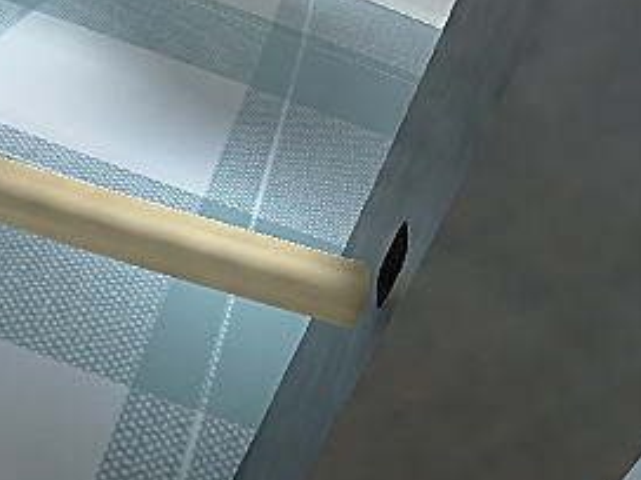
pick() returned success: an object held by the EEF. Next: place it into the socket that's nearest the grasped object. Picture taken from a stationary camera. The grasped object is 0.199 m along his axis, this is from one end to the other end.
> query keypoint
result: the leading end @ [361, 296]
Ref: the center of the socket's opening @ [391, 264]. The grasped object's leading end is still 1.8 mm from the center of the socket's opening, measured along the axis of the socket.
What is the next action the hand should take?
Swing the object's rear end 3.4° toward the top of the picture, pivoting on its leading end. Shift the object 4.0 mm toward the top of the picture. Then guide it straight in.
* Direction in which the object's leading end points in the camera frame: [0.96, 0.28, 0.01]
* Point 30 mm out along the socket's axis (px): [107, 163]
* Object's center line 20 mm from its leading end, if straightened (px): [171, 229]
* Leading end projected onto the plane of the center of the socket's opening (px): [378, 302]
